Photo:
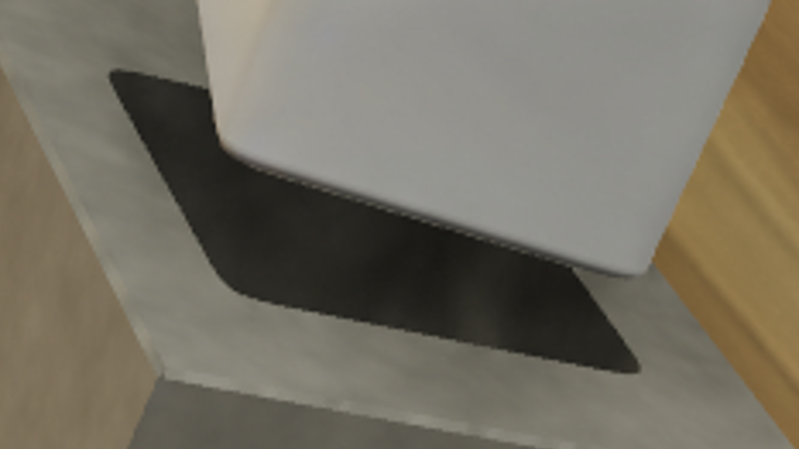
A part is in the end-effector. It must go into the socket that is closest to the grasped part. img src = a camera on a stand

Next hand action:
Turn the part 14° counterclockwise, as seen from its rear end. Then slide it straight in.
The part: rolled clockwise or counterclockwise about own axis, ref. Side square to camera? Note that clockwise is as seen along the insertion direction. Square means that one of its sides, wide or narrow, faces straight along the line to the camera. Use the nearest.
Counterclockwise
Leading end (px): (406, 140)
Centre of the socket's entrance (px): (369, 218)
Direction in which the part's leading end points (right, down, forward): [-0.34, 0.83, 0.45]
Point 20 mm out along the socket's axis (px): (465, 2)
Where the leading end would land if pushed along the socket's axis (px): (371, 220)
